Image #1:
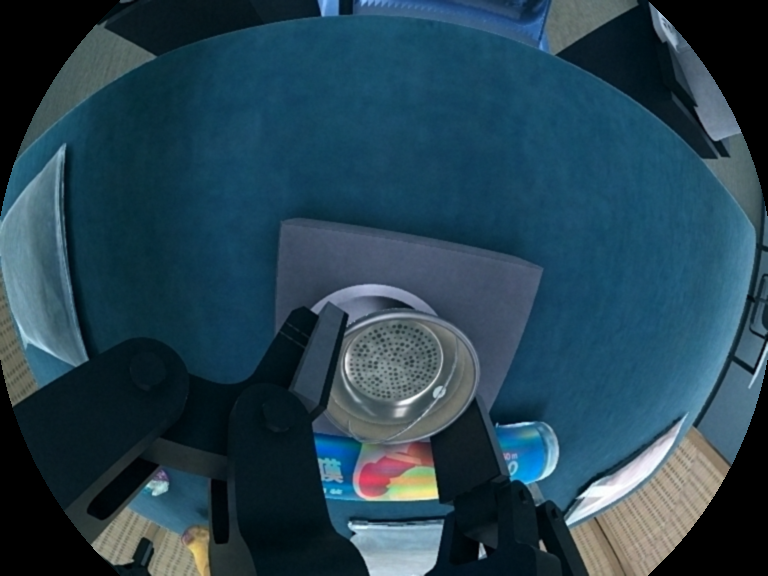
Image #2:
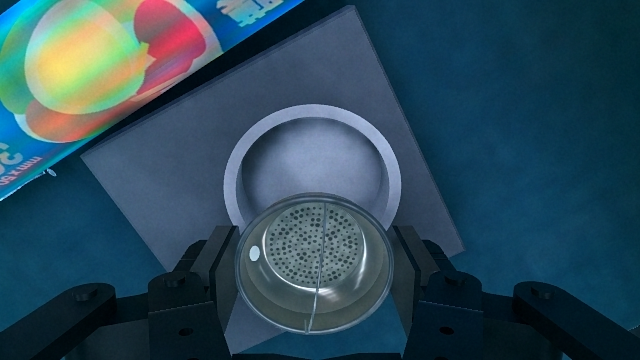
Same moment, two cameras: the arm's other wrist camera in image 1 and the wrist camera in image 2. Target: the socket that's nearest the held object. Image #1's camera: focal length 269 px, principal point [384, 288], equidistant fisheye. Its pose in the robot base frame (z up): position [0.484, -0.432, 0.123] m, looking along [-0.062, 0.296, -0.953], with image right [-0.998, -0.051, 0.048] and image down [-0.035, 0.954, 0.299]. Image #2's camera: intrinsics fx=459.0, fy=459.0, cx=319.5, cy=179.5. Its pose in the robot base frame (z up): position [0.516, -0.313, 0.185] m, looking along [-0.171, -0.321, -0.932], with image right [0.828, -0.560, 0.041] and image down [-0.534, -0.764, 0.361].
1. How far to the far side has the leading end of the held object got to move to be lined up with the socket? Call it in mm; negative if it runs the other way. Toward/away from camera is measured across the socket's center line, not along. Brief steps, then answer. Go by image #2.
Image #2: leading end at [314, 246], socket at [313, 192]
Image #1: leading end at [394, 363], socket at [371, 359]
Let g be the gap along the axis, d the offset away from image #2's camera, and s the offset to the right in image #2
s ≈ -0.9 mm
In image #2 it looks 18.7 mm out along the axis: 0.39 g + 0.92 d + 0.01 s = 18.7
In image #1 it looks 1.5 mm out along the axis: 0.54 g - 0.7 d - 0.47 s = 1.5
Solving: g = 18.3 mm, d = 12.6 mm
Answer: -12.6
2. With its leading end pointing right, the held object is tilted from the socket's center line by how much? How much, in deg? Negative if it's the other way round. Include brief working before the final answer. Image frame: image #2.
Leading end at [314, 246]
30 mm back along its center line: [315, 299]
If it were straight, that would be at [317, 298]
The difference has a component of 1.7 px left
At about 3.51 px/mm, that's 1.7 / 3.51 = 0.5 mm
Its rear end leans asin(0.5 / 30) = 1° that way, so its leading end points right
Answer: 1
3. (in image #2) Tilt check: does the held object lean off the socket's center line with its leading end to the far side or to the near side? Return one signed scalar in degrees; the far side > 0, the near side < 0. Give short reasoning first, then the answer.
Leading end at [314, 246]
30 mm back along its center line: [315, 299]
If it were straight, that would be at [317, 298]
The difference has a component of 0.9 px to the far side
At about 2.94 px/mm, that's 0.9 / 2.94 = 0.3 mm
Its rear end leans asin(0.3 / 30) = 1° that way, so its leading end points to the near side
Answer: -1
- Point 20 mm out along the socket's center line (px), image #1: [372, 389]
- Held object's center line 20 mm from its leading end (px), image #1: [401, 401]
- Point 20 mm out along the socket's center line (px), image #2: [314, 215]
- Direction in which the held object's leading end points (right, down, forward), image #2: [-0.02, -0.37, 0.93]
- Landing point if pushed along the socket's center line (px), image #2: [312, 222]
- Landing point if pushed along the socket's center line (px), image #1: [390, 338]
